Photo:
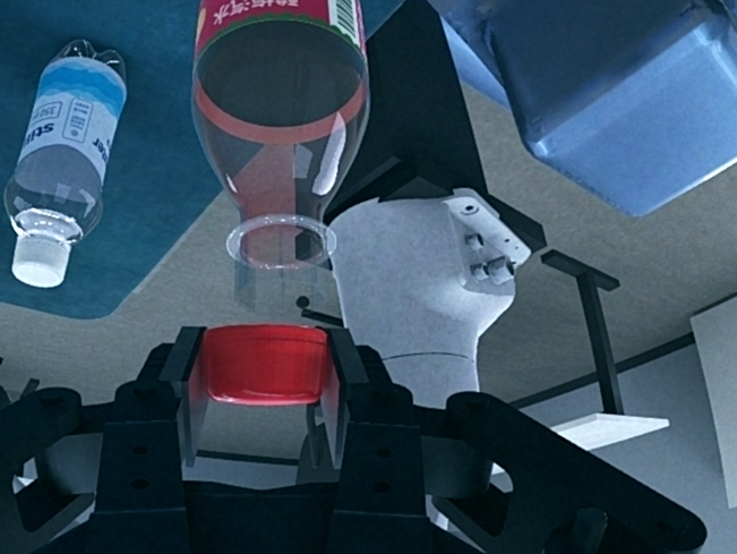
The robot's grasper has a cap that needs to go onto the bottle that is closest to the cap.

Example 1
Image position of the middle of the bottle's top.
[282, 299]

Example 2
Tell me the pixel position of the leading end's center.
[265, 333]

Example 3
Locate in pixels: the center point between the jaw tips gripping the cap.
[265, 369]

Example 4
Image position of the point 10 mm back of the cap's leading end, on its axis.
[264, 371]

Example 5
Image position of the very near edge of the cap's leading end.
[264, 323]

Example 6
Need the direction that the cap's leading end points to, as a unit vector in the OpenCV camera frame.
[0.00, -0.96, 0.28]

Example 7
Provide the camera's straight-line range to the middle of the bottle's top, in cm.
16.0 cm

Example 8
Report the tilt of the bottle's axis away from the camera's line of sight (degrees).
65

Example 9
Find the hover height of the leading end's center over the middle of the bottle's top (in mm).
11.6

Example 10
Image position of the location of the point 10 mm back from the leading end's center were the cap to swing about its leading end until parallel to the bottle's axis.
[265, 370]

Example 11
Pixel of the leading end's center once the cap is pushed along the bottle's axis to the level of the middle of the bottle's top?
[265, 292]

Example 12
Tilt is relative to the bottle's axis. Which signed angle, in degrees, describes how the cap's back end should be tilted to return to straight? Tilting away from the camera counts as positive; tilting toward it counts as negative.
-13°

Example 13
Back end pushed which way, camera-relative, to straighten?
Toward the camera.

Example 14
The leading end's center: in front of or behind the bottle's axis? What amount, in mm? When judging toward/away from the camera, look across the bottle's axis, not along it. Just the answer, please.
4.2 mm in front

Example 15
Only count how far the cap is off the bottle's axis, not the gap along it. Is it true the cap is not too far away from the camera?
Yes
